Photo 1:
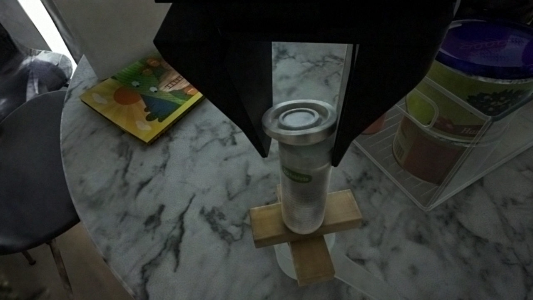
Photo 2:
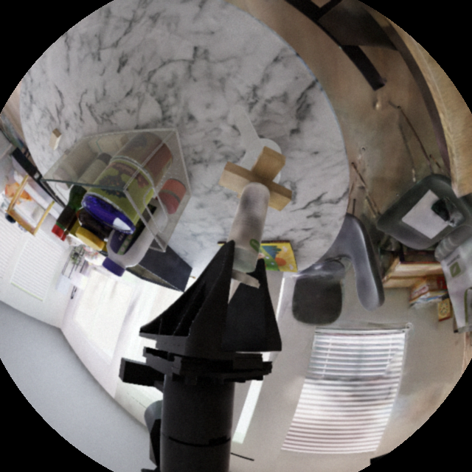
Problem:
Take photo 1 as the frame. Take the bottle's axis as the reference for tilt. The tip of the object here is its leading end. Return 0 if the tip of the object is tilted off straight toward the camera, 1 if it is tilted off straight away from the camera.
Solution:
0
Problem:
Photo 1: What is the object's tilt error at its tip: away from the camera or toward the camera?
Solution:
The tip is off by 13° toward the camera.
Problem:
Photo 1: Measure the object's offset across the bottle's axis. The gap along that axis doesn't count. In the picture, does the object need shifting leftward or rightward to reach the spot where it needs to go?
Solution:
It needs shifting rightward.
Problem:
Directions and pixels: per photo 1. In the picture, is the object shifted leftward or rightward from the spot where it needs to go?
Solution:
It's shifted leftward.
